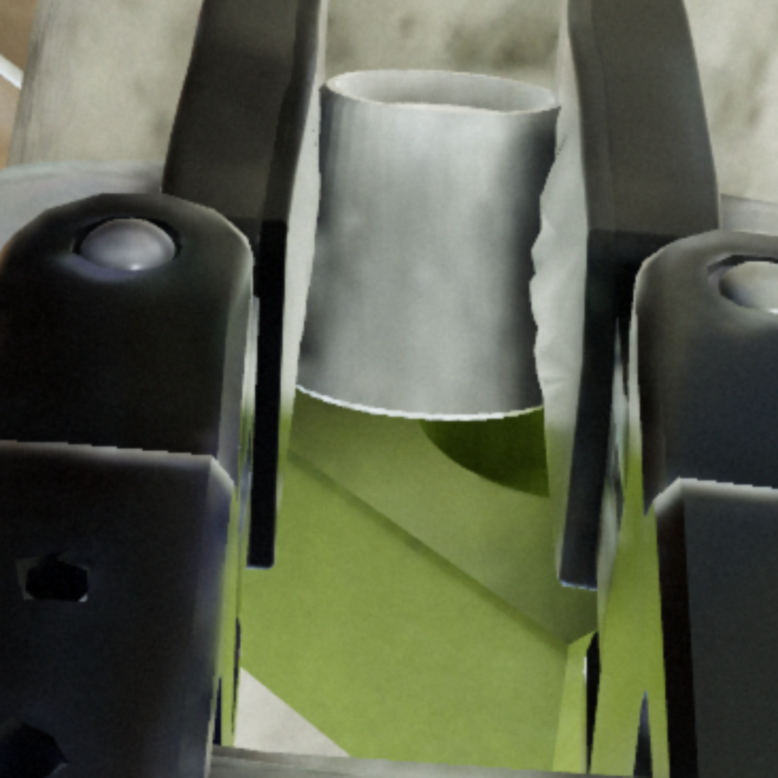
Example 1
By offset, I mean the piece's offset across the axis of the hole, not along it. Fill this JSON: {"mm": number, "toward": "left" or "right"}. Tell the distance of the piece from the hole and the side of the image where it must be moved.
{"mm": 9, "toward": "right"}
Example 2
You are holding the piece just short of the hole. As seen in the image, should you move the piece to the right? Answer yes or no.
Yes
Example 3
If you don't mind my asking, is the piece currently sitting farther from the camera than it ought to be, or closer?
closer
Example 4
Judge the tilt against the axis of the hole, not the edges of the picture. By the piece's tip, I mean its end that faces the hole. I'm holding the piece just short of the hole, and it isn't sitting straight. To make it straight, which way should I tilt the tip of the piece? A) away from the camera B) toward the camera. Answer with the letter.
A
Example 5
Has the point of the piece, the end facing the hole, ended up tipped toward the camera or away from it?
Toward the camera
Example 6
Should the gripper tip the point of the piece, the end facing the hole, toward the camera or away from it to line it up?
Away from it
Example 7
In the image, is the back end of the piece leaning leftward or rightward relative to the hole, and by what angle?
Leftward, 3°
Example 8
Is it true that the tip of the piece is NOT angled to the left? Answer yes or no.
yes
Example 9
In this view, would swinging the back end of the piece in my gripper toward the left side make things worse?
Yes
